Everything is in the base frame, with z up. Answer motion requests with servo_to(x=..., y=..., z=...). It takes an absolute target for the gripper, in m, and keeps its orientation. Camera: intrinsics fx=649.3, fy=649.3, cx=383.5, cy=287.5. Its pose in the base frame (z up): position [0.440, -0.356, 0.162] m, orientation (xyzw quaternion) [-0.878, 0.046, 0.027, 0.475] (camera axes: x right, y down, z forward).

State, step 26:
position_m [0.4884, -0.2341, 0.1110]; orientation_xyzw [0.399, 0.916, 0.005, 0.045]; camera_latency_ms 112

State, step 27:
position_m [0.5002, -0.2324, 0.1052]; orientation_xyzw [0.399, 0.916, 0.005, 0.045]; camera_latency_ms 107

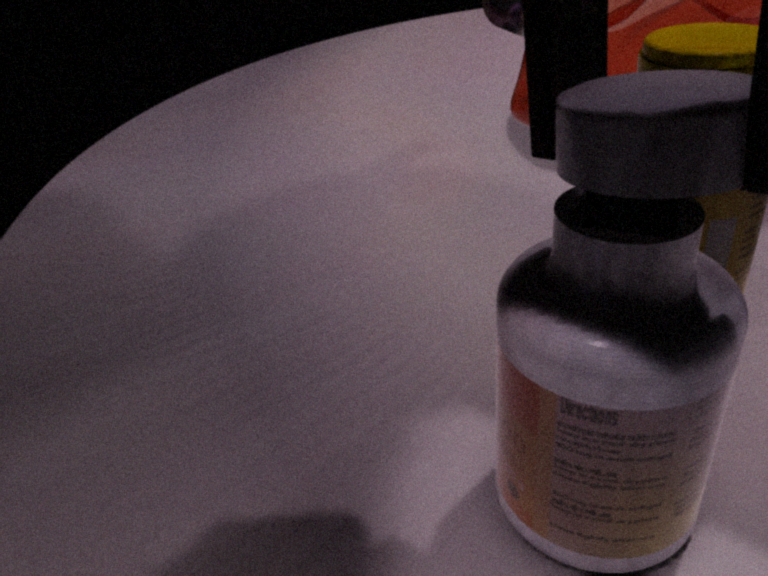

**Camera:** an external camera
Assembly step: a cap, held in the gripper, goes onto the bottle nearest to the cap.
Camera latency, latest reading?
107 ms
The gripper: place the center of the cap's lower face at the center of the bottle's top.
servo_to(x=0.4972, y=-0.2284, z=0.0933)
